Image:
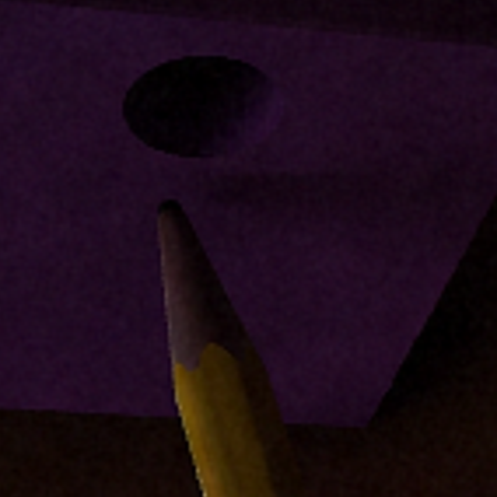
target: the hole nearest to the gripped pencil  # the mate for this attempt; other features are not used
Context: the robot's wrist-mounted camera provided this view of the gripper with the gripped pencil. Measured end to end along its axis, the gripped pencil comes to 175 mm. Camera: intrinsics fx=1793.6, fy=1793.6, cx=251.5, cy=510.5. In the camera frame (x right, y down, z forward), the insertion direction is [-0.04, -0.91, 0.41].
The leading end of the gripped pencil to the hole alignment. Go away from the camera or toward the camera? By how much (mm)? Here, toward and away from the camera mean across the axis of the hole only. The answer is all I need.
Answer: 10 mm toward
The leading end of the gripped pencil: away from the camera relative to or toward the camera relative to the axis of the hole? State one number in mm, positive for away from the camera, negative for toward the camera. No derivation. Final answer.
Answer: 10
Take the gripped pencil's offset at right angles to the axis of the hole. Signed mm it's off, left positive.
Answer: 3 mm
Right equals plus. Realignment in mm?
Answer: 3 mm
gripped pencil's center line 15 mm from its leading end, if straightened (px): (171,369)
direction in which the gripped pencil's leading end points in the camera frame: [-0.24, -0.87, 0.43]
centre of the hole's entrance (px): (203,108)
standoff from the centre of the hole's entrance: 2 mm
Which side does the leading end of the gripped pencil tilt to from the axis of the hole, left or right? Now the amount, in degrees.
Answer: 12 degrees left
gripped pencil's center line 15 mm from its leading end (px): (211,360)
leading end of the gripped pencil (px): (167,202)
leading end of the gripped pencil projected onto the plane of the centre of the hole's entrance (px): (167,183)
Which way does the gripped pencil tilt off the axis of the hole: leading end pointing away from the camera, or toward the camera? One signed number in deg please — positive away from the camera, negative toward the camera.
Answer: 3
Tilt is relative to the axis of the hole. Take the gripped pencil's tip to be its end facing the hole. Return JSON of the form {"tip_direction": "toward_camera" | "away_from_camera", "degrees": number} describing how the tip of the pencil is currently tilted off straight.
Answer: {"tip_direction": "away_from_camera", "degrees": 3}
